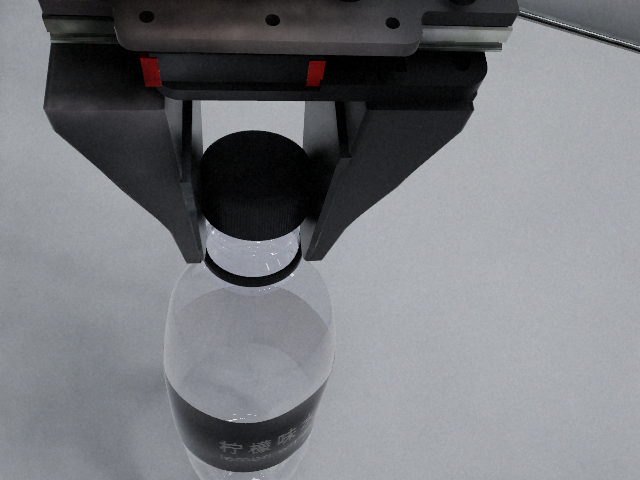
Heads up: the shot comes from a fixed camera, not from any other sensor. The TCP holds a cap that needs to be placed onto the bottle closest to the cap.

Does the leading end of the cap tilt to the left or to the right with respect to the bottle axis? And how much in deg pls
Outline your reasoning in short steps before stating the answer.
Leading end at [255, 201]
10 mm back along its center line: [256, 174]
If it were straight, that would be at [256, 174]
The difference has a component of 0.1 px to the left
At about 3.77 px/mm, that's 0.1 / 3.77 = 0.0 mm
Its top leans asin(0.0 / 10) = 0° that way
=> 0°
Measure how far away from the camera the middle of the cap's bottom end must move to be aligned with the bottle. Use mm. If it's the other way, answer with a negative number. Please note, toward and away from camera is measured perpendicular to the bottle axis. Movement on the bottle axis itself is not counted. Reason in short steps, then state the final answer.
Leading end at [255, 201], bottle at [253, 210]
Gap along the axis ≈ 5.4 mm
Pushed straight on, it lands at [254, 215]
Its miss has a component of 4.6 px nearer to the camera
Scale that way ≈ 2.5 px/mm
Offset = 4.6 / 2.5 = 1.8 mm
=> 1.8
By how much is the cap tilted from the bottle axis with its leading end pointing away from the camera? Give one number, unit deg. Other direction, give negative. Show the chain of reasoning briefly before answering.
If it were straight, the cap would be seen about 46° from end-on
It's seen about 46° from end-on
Its top leans 46 - 46 = 0°
=> 0
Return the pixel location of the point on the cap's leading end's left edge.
[200, 199]
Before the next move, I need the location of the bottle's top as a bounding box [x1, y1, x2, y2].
[209, 181, 296, 242]
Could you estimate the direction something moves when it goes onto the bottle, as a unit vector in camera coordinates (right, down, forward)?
[-0.09, 0.67, 0.73]
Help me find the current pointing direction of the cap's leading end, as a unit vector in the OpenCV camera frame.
[-0.09, 0.67, 0.73]
